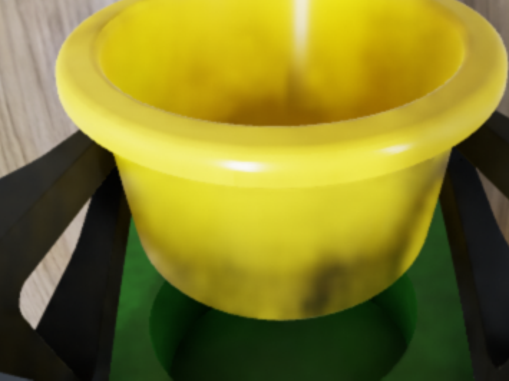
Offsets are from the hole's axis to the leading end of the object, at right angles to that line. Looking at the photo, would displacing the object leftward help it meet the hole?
Yes
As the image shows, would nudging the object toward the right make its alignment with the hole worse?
Yes
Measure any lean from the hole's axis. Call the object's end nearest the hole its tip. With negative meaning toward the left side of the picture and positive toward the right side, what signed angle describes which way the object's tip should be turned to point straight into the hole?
+4°
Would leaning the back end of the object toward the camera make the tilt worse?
Yes
